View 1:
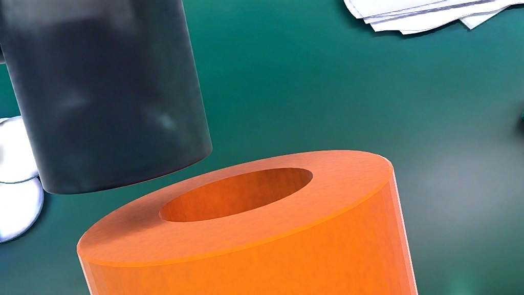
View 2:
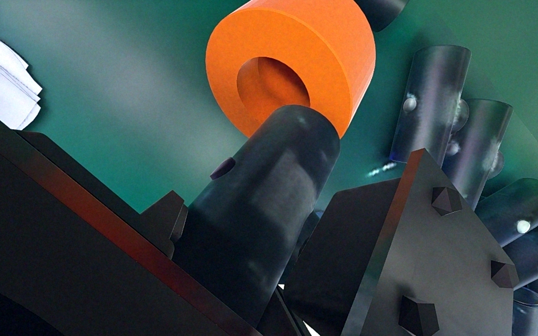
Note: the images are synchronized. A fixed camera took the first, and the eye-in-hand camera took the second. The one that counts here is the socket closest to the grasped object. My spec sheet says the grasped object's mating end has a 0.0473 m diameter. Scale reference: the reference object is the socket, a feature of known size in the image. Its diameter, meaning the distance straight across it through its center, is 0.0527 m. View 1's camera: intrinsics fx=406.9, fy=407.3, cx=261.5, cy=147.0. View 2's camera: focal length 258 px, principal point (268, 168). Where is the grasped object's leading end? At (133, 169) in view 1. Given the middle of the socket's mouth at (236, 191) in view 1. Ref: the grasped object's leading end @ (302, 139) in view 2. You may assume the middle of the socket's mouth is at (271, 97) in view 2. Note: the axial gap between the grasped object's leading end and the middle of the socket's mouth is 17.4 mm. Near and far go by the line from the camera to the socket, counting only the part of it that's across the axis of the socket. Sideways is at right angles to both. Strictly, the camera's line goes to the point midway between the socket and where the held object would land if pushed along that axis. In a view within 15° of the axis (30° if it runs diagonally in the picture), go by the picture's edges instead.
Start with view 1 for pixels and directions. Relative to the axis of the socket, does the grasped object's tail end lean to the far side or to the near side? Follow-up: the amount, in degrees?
3.9° to the near side

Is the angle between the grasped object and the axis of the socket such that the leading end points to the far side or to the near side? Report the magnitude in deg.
3.9° to the far side

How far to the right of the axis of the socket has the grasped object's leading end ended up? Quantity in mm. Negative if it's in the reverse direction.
-29

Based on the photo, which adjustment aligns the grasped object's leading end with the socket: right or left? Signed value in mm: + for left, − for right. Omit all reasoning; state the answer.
-29

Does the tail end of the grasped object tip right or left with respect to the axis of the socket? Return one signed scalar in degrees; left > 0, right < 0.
-2.6

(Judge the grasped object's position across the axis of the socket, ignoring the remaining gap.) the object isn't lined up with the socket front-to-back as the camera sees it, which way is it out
forward, toward the camera

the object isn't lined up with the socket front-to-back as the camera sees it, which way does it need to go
back, away from the camera
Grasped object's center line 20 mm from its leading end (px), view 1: (116, 101)
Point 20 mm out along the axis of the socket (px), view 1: (221, 133)
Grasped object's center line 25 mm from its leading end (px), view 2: (284, 165)
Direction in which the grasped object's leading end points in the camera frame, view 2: [0.46, -0.64, 0.61]
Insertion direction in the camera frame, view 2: [0.47, -0.69, 0.55]
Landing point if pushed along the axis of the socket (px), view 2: (313, 121)
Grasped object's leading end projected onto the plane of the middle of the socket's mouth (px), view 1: (150, 225)
